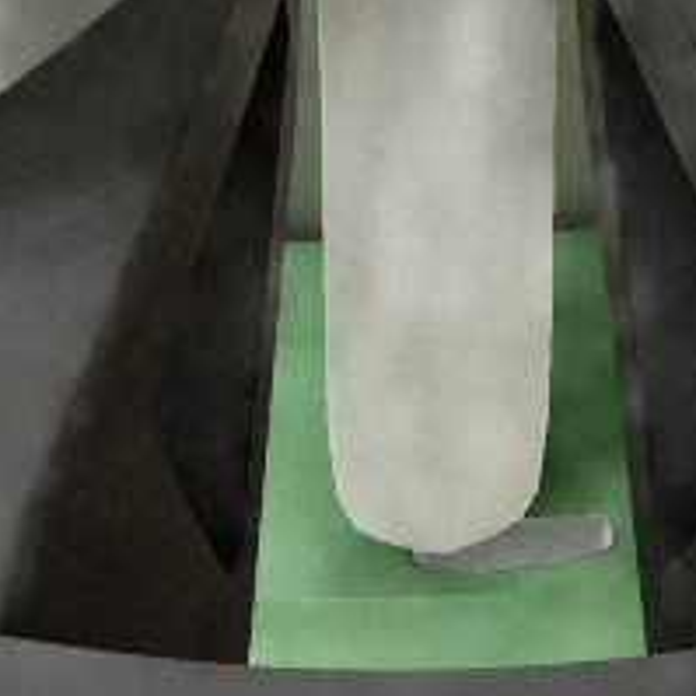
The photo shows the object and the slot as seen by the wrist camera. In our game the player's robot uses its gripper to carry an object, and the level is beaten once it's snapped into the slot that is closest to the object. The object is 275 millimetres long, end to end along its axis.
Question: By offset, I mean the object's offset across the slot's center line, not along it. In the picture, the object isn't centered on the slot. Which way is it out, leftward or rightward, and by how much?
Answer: Leftward, 10.1 mm

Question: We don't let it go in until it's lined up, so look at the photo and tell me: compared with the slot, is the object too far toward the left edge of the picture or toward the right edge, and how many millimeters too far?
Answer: Toward the left edge, 10.1 mm
